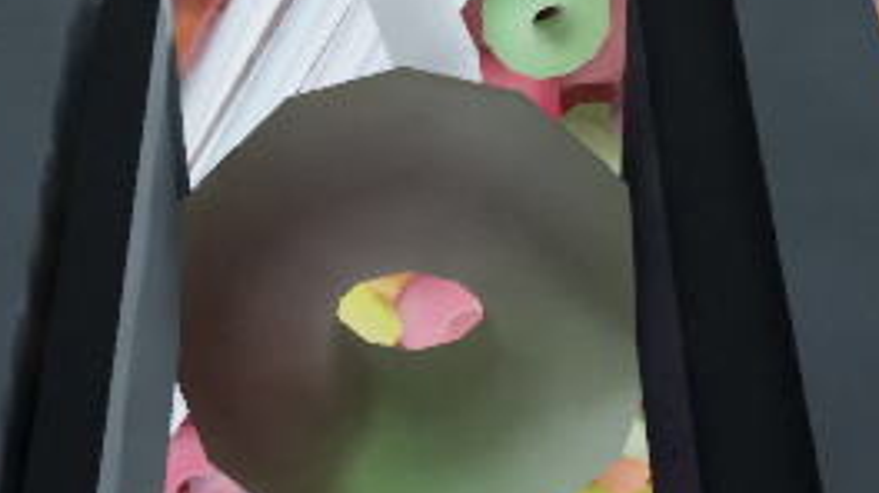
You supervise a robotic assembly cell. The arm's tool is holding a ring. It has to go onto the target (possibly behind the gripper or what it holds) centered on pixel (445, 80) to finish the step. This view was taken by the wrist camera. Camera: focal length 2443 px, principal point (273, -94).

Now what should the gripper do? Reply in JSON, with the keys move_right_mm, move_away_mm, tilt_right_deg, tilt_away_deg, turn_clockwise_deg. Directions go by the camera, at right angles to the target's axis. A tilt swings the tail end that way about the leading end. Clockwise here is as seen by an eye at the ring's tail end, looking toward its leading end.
{"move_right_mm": 3.8, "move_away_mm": -3.6, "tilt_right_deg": 10, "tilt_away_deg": 12, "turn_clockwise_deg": 0}
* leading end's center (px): (410, 258)
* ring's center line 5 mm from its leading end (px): (410, 329)
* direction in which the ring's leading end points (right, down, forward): [0.05, -0.37, 0.93]
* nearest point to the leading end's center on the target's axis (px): (476, 148)
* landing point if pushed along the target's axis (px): (382, 186)
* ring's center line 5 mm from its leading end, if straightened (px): (442, 343)
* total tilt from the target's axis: 16°
